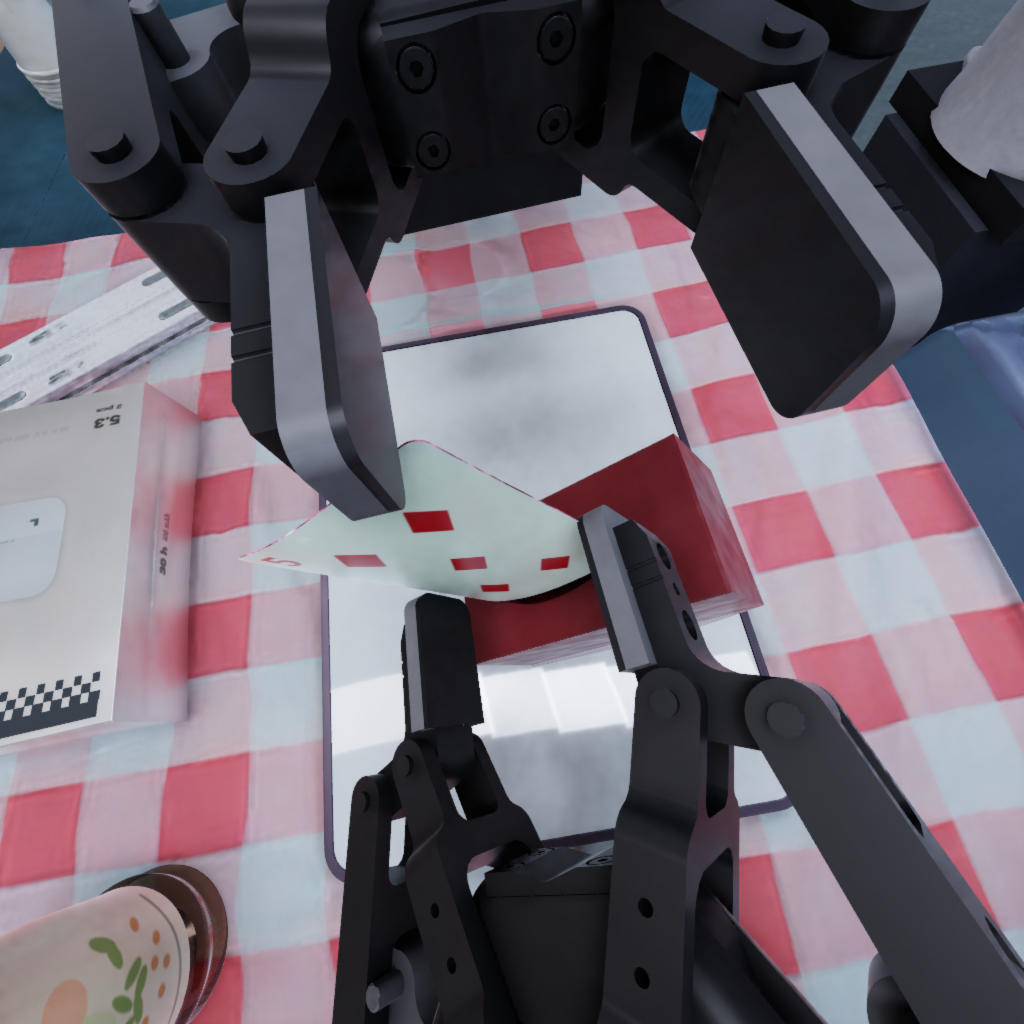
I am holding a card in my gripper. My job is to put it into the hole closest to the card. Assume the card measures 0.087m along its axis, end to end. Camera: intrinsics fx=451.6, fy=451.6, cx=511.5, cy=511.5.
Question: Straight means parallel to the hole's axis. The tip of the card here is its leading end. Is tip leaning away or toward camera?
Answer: away
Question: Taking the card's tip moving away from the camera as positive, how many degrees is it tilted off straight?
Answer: 3°
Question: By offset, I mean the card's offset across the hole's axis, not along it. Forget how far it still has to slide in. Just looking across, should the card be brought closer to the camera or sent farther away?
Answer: farther away
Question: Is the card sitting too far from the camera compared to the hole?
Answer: No
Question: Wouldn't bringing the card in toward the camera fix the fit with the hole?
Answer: No
